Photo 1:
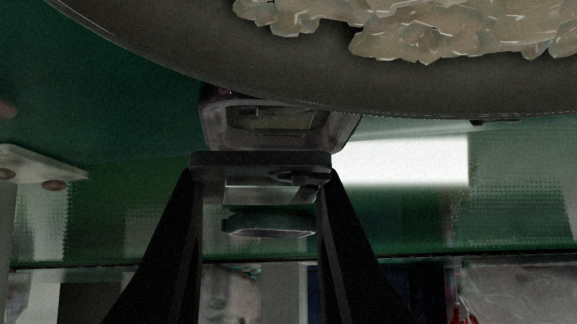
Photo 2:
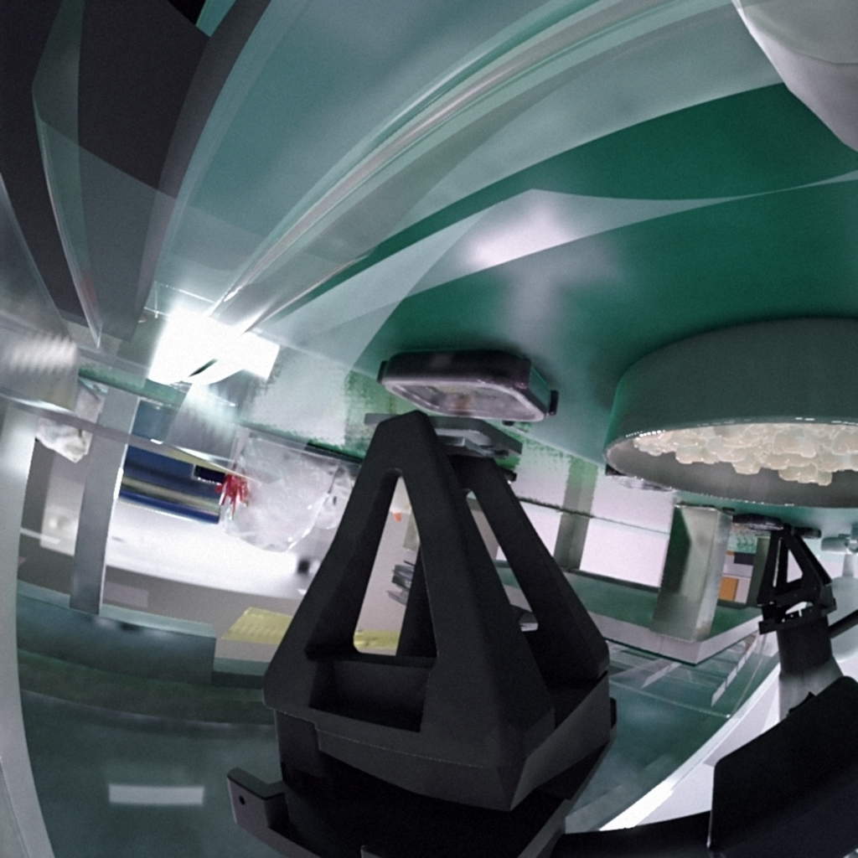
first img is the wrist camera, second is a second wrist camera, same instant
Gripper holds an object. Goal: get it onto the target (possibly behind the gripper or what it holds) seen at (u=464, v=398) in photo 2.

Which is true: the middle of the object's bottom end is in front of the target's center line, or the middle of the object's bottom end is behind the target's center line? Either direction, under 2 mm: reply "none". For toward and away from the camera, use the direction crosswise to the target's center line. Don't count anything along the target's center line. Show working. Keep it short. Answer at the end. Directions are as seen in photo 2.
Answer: Photo 2: leading end at (444, 429), target at (464, 398)
Photo 1: leading end at (259, 174), target at (278, 128)
Let g be the gap along the axis, d the offset away from photo 2's camera, and s the offset to the right in photo 2
s ≈ -3.8 mm
In photo 2 it looks 9.6 mm out along the axis: 0.97 g + 0.25 d = 9.6
In photo 1 it looks -4.5 mm across the axis (right is positive): 0.8 d + 0.6 s = -4.5
Solving: g = 10.6 mm, d = -2.8 mm
=> In front

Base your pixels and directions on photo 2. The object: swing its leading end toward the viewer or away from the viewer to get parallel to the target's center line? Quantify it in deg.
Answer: 0 deg

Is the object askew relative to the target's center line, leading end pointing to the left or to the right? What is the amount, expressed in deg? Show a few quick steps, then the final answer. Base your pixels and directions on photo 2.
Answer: Leading end at (444, 429)
10 mm back along its center line: (437, 463)
If it were straight, that would be at (437, 463)
The difference has a component of 0.9 px to the right
At about 3.62 px/mm, that's 0.9 / 3.62 = 0.2 mm
Its rear end leans asin(0.2 / 10) = 1° that way, so its leading end points to the left
=> Left, 1 deg

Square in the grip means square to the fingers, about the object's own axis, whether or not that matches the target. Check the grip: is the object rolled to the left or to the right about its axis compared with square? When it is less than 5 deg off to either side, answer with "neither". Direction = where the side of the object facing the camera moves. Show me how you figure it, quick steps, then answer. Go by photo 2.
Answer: Across its leading end, its midline runs from (392, 425) to (505, 432)
Square in the fingers, that would run from (393, 426) to (505, 432)
So it's rolled about 1° to the right
=> neither

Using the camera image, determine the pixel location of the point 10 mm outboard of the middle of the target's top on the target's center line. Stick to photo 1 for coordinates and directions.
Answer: (278, 170)

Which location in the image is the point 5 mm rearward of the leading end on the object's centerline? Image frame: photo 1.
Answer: (259, 195)

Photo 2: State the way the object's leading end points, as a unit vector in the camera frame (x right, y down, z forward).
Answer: [0.19, -0.97, 0.18]

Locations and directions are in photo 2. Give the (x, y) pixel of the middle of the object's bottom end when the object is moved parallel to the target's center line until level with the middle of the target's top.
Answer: (452, 393)

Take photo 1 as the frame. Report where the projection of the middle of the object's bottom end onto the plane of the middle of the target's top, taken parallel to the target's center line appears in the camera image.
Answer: (259, 130)
